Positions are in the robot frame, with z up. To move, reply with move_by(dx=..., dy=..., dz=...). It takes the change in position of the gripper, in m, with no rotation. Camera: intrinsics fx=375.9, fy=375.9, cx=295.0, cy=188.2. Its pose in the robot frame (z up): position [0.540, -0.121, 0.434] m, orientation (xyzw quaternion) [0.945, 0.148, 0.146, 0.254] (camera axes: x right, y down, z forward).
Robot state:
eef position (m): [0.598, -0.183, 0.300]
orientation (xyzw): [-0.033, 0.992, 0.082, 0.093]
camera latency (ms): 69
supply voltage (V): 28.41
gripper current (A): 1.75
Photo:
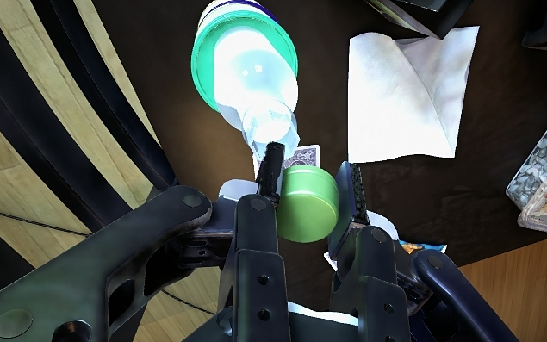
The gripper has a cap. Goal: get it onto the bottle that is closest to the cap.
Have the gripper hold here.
move_by(dx=0.000, dy=0.000, dz=0.000)
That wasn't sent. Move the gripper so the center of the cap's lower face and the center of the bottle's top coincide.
move_by(dx=-0.012, dy=0.009, dz=-0.022)
